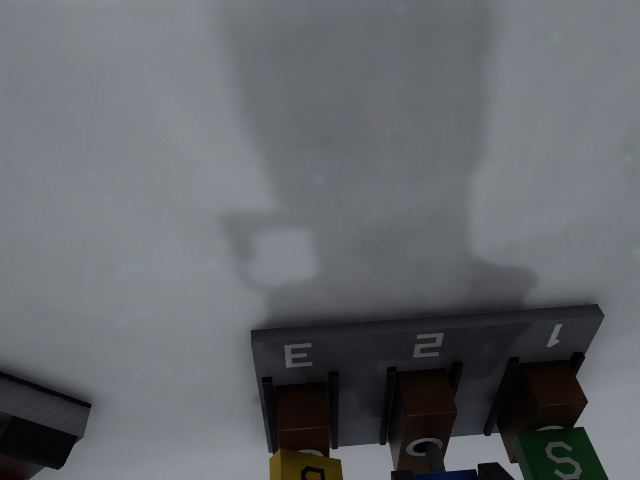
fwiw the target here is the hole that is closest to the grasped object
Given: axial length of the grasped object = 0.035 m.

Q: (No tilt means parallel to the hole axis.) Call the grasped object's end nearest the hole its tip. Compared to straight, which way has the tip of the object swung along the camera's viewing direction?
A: Toward the camera
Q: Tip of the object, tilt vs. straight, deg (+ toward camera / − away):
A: 8°
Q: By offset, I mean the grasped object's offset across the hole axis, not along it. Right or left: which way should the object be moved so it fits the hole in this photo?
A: left
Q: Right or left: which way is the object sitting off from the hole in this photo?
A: right
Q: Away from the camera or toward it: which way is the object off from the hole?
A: toward
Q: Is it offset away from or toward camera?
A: Toward
